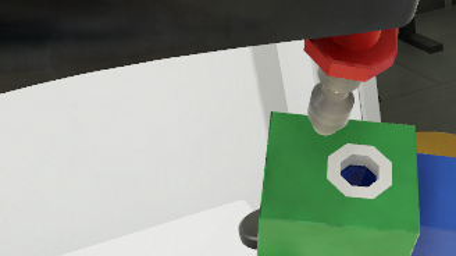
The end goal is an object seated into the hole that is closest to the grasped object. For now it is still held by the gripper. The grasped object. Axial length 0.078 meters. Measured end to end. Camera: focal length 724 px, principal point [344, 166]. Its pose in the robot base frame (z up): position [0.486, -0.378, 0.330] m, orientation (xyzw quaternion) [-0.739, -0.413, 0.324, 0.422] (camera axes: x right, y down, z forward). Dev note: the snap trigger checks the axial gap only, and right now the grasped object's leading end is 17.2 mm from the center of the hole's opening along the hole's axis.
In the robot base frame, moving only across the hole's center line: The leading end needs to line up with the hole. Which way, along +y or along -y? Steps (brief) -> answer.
Move right ≈ 6.8 mm, along [0.50, 0.81, -0.31]
Move to the far side ≈ 6.3 mm, along [-0.69, 0.59, 0.42]
y: 6.8 × 0.81 + 6.3 × 0.59 = 9.2 mm
Answer: +y

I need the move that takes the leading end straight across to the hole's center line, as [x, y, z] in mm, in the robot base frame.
[-0.9, 9.2, 0.6]

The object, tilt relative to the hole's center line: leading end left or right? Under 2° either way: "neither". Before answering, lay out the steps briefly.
Leading end at [324, 127]
10 mm back along its center line: [336, 86]
If it were straight, that would be at [331, 80]
The difference has a component of 5.9 px right
At about 7.51 px/mm, that's 5.9 / 7.51 = 0.8 mm
Its back end leans asin(0.8 / 10) = 5° that way, so its leading end points left
Answer: Left

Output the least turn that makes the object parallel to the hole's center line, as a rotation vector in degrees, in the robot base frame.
[1, -6, 0]

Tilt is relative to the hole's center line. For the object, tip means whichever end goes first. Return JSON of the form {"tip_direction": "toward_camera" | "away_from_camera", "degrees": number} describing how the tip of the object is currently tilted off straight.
{"tip_direction": "away_from_camera", "degrees": 5}

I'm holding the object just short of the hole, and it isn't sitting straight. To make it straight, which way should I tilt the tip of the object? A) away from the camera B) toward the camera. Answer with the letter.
B

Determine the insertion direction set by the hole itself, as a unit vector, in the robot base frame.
[-0.53, 0.00, -0.85]

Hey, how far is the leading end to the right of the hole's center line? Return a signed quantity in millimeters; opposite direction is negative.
-6.8

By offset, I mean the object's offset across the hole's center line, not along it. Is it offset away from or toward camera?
Toward

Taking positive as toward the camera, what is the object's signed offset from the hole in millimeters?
+6.3 mm

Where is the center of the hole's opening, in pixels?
[359, 170]

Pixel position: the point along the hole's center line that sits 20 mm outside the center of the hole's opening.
[379, 92]

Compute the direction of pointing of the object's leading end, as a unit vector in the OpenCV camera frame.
[-0.19, 0.50, 0.85]

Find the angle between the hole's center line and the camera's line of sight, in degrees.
36°

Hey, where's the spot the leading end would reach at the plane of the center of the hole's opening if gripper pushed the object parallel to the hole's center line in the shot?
[313, 192]

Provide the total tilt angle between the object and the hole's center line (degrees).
6°
